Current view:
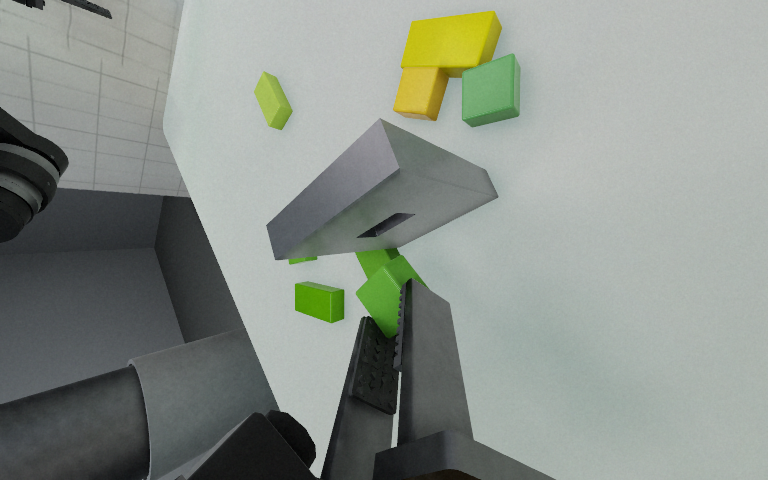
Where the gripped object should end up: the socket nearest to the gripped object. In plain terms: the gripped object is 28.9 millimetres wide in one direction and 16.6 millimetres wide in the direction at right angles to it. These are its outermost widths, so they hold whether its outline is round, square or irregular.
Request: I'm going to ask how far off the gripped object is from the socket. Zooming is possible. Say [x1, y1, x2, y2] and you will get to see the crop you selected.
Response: [280, 160, 460, 340]
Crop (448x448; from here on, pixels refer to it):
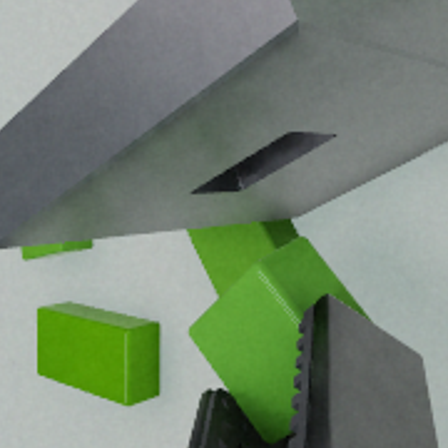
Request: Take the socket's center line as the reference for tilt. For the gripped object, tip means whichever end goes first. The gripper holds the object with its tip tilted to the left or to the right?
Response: The tip is tilted to the left.
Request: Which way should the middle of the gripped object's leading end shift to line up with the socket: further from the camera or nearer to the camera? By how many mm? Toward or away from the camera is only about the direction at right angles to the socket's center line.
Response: 1.7 mm nearer
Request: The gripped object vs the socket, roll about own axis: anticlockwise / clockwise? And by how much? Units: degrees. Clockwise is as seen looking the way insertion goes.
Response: 7 degrees anticlockwise
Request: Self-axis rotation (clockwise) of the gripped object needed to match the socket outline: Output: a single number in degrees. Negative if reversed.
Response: +7
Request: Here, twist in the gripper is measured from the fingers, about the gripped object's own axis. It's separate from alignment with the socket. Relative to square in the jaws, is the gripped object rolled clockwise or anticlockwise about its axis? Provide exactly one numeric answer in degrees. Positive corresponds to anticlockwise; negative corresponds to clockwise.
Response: +8
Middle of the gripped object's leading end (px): x=242, y=282
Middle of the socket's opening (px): x=262, y=164
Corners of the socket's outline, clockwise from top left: x=187, y=194, x=289, y=131, x=339, y=134, x=240, y=191
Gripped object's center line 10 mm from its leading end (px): x=272, y=322
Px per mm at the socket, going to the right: 4.8
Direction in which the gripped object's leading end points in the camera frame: [-0.60, -0.77, 0.20]
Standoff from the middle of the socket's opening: 21.7 mm
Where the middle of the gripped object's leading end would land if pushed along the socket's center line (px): x=209, y=185
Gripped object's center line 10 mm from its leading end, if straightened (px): x=259, y=330
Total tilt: 18 degrees
